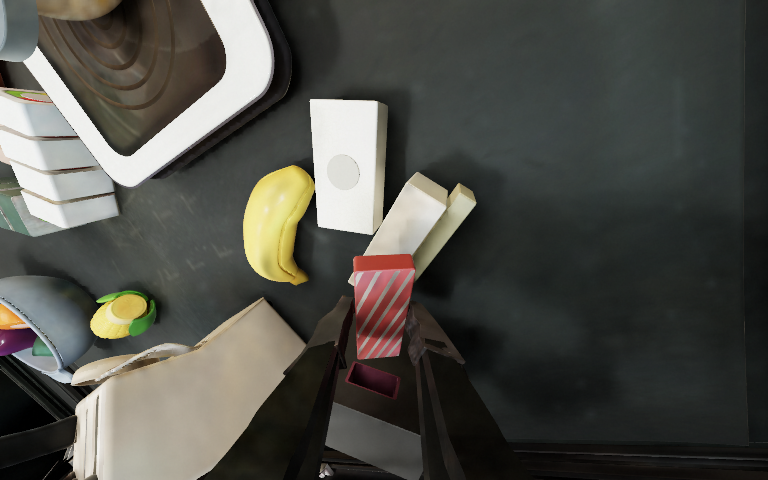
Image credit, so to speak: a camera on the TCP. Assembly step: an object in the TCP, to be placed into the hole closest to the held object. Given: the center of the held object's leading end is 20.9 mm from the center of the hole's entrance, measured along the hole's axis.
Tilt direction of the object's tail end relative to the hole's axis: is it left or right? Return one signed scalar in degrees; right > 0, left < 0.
-4
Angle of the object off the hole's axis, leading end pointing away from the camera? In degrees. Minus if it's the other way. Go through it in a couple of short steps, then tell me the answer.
If it were straight, the object would be seen about 40° from end-on
It's seen about 26° from end-on
Its tail end leans 40 - 26 = 14° closer to the camera, so its leading end points farther from the camera
Answer: 14
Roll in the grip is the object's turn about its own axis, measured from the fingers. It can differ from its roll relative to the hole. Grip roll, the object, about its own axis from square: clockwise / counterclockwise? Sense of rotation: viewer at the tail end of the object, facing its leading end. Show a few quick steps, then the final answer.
Across its leading end, its midline runs from (357, 352) to (398, 348)
Square in the fingers, that would run from (357, 349) to (398, 351)
So it's rolled about 8° counterclockwise
Answer: counterclockwise
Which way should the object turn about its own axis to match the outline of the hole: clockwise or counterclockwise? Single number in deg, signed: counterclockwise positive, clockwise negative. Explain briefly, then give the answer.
Across its leading end, its midline runs from (357, 352) to (398, 348)
Matched to the hole, that would run from (358, 344) to (397, 356)
So it's rolled about 23° counterclockwise
Answer: -23
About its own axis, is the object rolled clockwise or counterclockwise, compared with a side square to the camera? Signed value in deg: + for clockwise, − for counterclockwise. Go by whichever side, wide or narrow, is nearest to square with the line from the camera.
-10
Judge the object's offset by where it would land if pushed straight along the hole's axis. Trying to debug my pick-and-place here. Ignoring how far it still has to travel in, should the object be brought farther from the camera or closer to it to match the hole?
Closer
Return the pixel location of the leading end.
(377, 350)
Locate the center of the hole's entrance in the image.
(373, 379)
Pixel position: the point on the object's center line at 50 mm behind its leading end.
(381, 299)
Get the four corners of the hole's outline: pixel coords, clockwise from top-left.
(355, 362), (398, 377), (393, 398), (347, 381)
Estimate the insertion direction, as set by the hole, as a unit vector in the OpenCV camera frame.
[-0.16, 0.89, 0.43]
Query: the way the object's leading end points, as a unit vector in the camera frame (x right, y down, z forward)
[-0.05, 0.77, 0.64]
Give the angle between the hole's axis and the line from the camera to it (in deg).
35°
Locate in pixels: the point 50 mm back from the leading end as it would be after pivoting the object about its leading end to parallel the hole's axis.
(392, 283)
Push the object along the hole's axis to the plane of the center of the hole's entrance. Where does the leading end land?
(373, 372)
